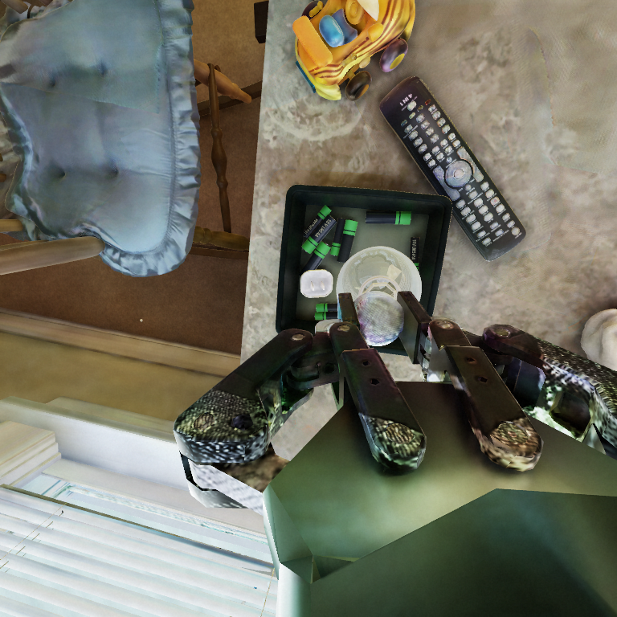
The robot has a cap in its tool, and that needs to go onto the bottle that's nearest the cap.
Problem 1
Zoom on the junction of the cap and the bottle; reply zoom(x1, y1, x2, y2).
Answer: zoom(310, 240, 410, 340)
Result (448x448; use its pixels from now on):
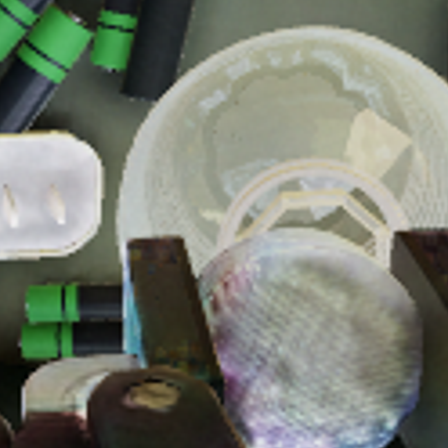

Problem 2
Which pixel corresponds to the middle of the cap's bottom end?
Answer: [289, 341]

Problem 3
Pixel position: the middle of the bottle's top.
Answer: [316, 269]

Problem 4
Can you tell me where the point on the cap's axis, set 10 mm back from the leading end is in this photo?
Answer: [307, 364]

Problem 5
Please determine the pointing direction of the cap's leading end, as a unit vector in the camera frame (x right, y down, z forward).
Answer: [0.02, -0.22, 0.97]

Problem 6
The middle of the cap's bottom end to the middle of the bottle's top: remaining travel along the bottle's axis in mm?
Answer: Unclear from nearly end-on: probably 29 to 49 mm. A look from the side would help.

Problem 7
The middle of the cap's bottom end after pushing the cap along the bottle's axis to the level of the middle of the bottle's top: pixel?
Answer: [284, 290]

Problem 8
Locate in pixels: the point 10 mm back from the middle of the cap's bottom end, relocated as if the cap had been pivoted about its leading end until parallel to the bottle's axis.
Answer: [291, 361]

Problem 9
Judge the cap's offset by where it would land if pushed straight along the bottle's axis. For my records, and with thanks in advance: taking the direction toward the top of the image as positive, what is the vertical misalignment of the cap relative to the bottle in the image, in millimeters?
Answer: -3.0 mm

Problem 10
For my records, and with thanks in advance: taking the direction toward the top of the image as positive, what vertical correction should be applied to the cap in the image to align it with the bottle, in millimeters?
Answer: +3.0 mm

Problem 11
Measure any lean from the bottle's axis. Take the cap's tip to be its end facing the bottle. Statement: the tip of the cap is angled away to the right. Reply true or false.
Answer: false

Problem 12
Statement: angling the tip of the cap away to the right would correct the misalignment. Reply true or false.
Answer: true

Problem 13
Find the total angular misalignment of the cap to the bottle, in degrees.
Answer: 10 degrees
